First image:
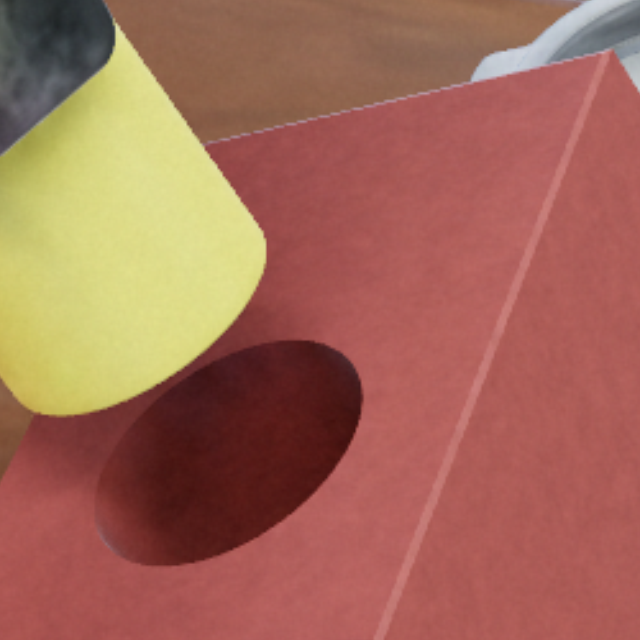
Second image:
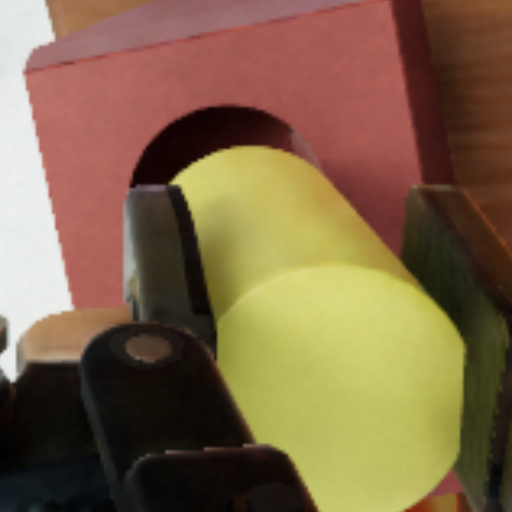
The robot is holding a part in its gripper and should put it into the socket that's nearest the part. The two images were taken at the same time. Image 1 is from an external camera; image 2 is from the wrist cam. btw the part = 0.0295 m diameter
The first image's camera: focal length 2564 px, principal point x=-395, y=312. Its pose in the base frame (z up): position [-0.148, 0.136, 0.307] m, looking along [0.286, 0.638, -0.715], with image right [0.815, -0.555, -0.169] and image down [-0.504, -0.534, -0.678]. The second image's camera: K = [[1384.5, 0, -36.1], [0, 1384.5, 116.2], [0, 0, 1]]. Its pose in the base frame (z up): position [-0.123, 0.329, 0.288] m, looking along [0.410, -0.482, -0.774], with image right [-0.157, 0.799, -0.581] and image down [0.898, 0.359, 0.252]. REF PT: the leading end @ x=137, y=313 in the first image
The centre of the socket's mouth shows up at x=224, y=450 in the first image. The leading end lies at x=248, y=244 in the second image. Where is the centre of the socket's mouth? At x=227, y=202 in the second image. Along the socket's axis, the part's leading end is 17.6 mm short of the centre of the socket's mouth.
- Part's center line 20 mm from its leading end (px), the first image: x=29, y=168
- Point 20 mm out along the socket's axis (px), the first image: x=120, y=317
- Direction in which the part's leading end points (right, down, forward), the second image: [0.05, -0.18, 0.98]
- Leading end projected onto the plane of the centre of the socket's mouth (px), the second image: x=235, y=219
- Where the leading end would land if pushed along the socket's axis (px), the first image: x=227, y=429

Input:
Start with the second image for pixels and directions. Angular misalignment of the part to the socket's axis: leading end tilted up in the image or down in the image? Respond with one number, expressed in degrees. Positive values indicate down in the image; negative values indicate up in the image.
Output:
-3

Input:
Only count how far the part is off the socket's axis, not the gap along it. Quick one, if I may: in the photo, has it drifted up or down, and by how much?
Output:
Down, 2.7 mm

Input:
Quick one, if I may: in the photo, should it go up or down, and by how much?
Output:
Up, 2.7 mm
